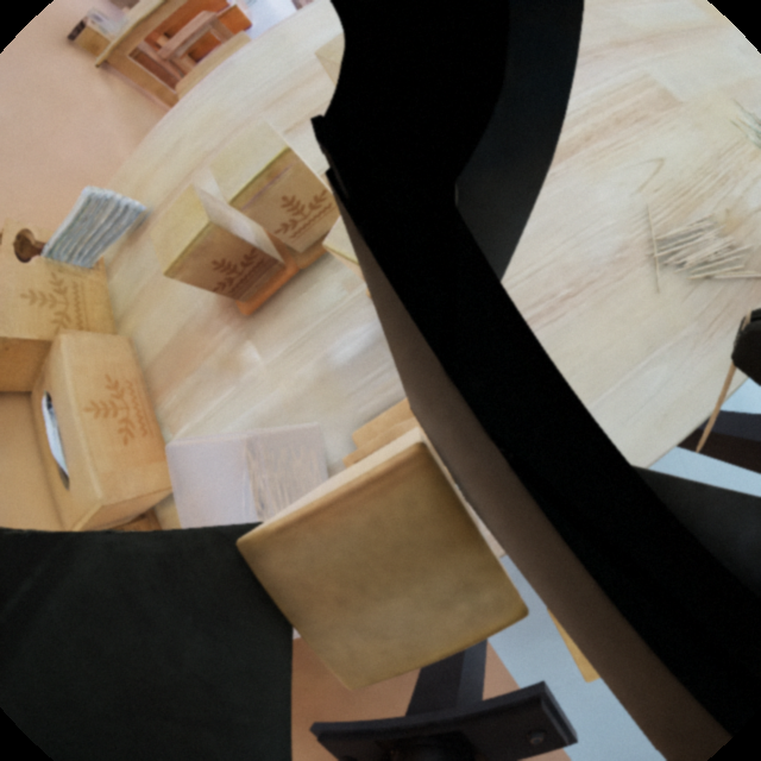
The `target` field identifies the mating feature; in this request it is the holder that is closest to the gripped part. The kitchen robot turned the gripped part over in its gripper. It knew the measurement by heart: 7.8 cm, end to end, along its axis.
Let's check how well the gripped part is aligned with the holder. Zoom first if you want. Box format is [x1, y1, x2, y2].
[170, 250, 570, 650]
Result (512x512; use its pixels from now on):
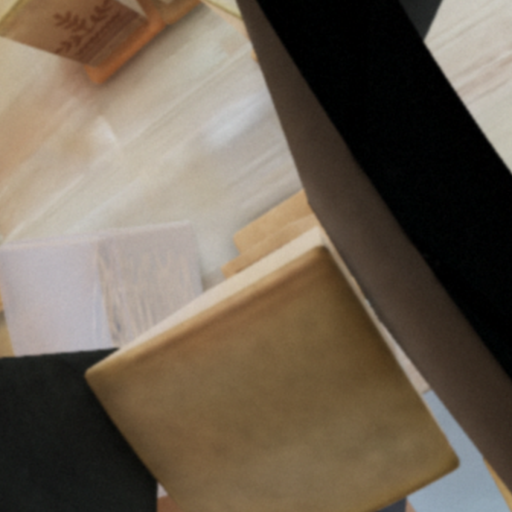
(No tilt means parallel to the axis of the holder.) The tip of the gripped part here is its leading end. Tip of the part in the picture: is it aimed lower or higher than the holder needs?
lower
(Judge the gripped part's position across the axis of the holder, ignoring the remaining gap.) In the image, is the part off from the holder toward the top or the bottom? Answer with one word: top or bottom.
bottom
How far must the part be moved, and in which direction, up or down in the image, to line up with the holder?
7.3 mm up
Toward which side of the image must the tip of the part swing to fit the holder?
Right
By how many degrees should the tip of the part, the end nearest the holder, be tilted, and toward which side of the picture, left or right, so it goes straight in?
11° to the right
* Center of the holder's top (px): (277, 284)
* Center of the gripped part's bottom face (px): (296, 317)
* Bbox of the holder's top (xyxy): [217, 221, 341, 342]
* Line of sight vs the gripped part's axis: 14°
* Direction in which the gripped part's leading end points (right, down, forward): [0.10, 0.10, 0.99]
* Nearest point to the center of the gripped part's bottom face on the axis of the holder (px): (267, 292)
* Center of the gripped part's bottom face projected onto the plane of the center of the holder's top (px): (303, 307)
